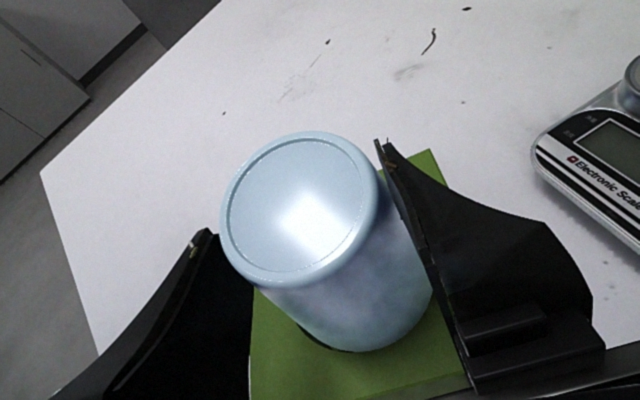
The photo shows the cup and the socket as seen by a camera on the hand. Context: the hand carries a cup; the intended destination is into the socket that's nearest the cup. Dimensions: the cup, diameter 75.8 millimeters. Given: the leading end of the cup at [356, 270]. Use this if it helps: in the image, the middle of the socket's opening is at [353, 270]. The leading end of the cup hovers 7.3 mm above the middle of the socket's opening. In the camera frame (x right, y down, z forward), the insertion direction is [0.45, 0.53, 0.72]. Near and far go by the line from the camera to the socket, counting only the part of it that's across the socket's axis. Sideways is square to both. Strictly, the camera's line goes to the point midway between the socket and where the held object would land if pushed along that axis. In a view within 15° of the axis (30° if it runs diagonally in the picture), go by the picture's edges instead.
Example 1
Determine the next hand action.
Tilt the cup's tail end 10.8 degrees away from the camera, pivoting on its bottom. Shift the cup 5.7 mm away from the camera. Then guide it straight in.

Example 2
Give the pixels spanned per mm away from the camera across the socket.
1.6

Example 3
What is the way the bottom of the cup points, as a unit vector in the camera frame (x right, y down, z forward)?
[0.34, 0.43, 0.84]

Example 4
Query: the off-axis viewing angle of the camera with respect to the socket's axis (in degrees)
32.8 degrees

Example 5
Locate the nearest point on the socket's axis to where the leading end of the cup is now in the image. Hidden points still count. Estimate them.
[348, 264]

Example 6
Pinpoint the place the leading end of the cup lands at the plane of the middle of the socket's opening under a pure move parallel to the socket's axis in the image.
[361, 275]
